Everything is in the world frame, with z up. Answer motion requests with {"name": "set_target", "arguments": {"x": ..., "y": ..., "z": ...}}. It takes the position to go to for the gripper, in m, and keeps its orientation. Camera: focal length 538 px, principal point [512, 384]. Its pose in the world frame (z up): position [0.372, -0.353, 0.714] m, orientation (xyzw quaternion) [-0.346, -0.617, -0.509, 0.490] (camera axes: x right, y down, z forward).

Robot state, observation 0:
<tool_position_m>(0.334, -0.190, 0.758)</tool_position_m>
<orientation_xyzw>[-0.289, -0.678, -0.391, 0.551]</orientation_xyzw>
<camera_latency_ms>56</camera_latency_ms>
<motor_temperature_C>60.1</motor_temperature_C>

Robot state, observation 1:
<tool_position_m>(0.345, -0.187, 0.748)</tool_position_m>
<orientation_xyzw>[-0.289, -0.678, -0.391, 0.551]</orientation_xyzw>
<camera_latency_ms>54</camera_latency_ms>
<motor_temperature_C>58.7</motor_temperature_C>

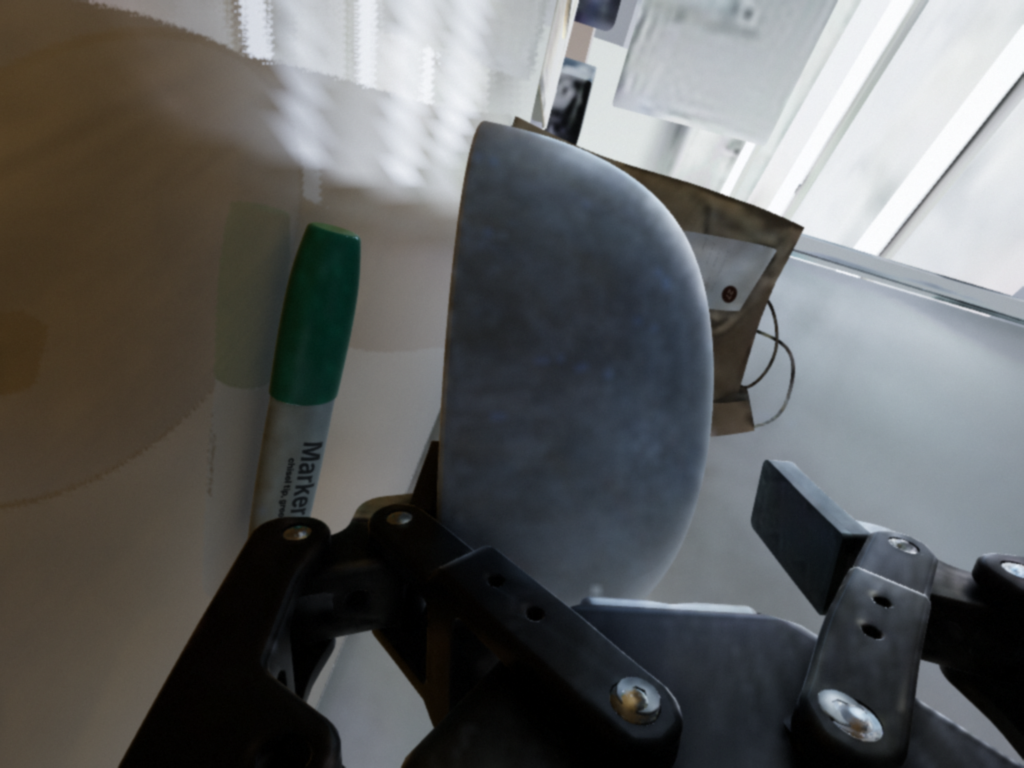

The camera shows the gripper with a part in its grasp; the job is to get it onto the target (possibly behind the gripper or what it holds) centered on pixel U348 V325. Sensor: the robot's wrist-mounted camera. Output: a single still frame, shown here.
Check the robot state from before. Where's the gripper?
(0.345, -0.187, 0.748)
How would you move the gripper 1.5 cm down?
{"name": "set_target", "arguments": {"x": 0.345, "y": -0.187, "z": 0.733}}
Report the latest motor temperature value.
58.7 C
